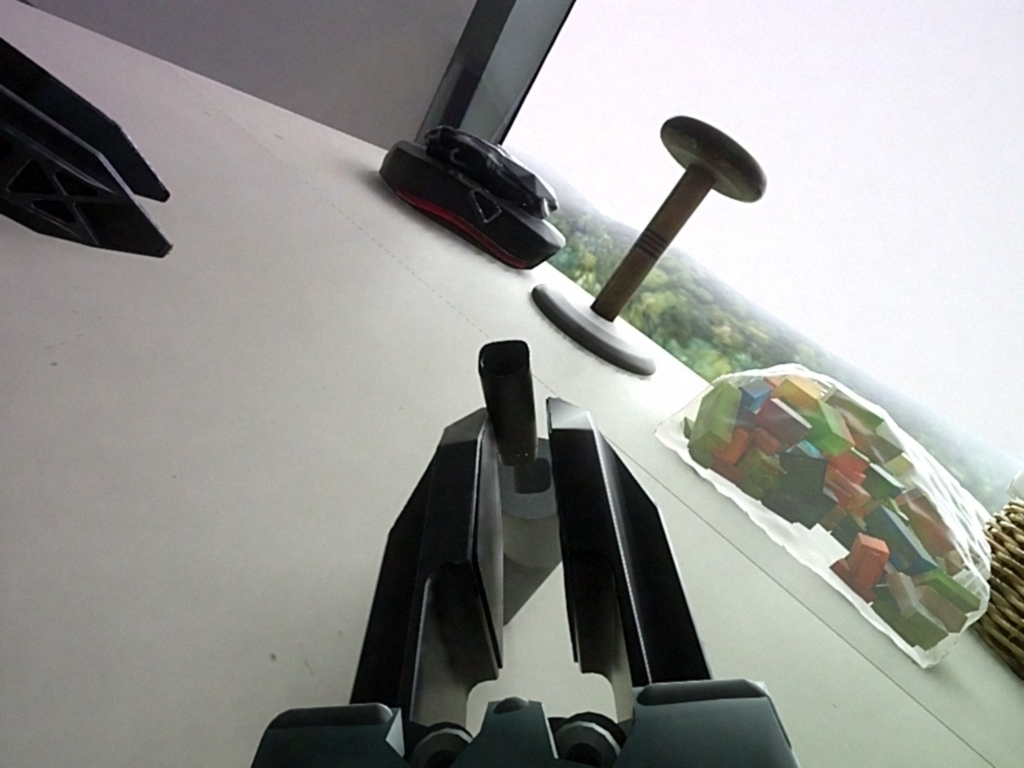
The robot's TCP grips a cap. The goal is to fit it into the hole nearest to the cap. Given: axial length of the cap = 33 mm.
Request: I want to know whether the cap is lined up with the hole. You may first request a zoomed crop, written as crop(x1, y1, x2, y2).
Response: crop(410, 290, 640, 520)
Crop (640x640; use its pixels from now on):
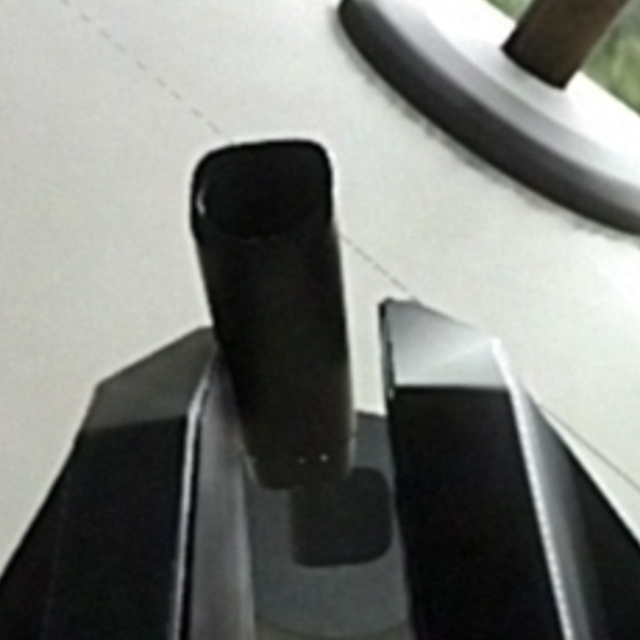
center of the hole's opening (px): (337, 515)
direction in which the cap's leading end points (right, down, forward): [0.09, 0.65, 0.75]

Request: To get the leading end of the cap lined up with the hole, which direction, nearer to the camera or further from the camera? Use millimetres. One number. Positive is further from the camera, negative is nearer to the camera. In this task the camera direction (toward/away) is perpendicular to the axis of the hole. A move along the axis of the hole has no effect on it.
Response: 2.8

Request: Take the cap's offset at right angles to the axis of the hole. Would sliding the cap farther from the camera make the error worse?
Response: No
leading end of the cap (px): (301, 445)
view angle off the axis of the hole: 31 deg
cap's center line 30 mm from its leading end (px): (267, 219)

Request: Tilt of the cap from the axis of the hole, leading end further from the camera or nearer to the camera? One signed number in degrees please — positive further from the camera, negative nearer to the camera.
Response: 1
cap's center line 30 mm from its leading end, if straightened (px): (271, 214)
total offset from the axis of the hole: 3.9 mm
